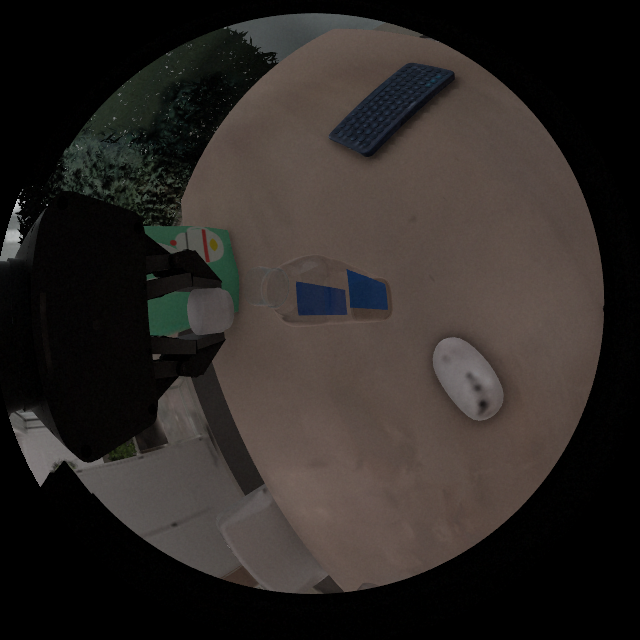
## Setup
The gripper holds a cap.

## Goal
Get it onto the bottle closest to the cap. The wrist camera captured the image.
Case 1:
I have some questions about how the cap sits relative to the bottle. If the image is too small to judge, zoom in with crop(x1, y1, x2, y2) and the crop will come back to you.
crop(180, 220, 320, 360)
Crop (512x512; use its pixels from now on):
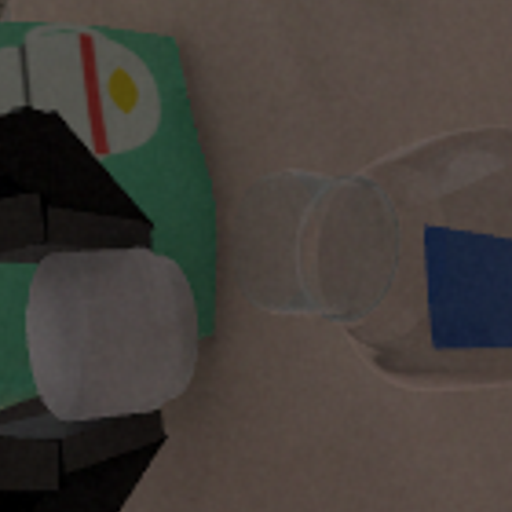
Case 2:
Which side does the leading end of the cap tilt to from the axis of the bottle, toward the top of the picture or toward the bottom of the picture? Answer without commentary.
Up
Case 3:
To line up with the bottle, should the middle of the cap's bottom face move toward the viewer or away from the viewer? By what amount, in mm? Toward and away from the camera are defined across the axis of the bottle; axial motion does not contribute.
28 mm toward
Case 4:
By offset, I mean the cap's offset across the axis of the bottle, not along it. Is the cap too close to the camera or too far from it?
Too far
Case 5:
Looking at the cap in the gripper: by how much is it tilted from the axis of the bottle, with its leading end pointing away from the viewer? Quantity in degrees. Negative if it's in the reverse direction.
-2
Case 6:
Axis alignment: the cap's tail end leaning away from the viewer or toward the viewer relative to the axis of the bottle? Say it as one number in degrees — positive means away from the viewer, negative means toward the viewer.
2
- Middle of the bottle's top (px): (280, 241)
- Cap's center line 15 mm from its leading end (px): (96, 333)
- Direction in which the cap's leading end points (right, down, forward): [0.60, -0.10, 0.79]
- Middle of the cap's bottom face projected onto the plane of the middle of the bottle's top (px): (192, 327)
